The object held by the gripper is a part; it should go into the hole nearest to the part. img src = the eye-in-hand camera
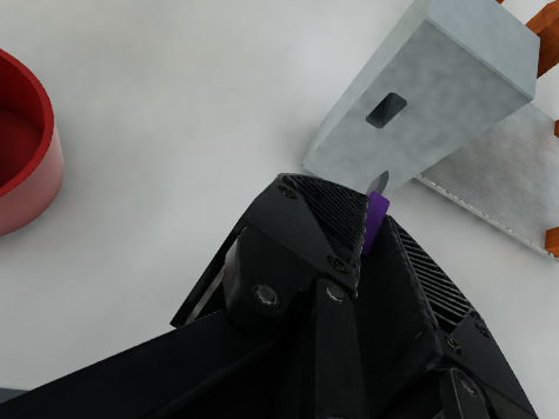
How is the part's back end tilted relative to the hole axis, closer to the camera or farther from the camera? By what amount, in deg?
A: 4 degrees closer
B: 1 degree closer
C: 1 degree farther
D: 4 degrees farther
A

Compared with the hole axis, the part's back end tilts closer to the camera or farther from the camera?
Closer

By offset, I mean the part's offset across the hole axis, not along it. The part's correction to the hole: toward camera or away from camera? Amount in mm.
Toward camera, 2.3 mm.

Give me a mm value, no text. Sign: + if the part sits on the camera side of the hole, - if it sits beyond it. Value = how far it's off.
-2.3

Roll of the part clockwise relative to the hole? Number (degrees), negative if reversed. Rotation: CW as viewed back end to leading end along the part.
0

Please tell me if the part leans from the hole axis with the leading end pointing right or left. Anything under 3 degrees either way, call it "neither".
Right

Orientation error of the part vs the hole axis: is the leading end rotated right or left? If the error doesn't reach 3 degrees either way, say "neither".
Right

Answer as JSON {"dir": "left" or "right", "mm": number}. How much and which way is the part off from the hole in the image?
{"dir": "right", "mm": 7.9}
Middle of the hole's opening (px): (385, 111)
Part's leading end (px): (382, 174)
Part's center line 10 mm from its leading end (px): (375, 190)
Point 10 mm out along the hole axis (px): (380, 127)
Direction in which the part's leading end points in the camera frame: [0.39, -0.77, 0.50]
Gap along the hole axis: 32.8 mm
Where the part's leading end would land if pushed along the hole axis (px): (400, 120)
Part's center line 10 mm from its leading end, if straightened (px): (377, 192)
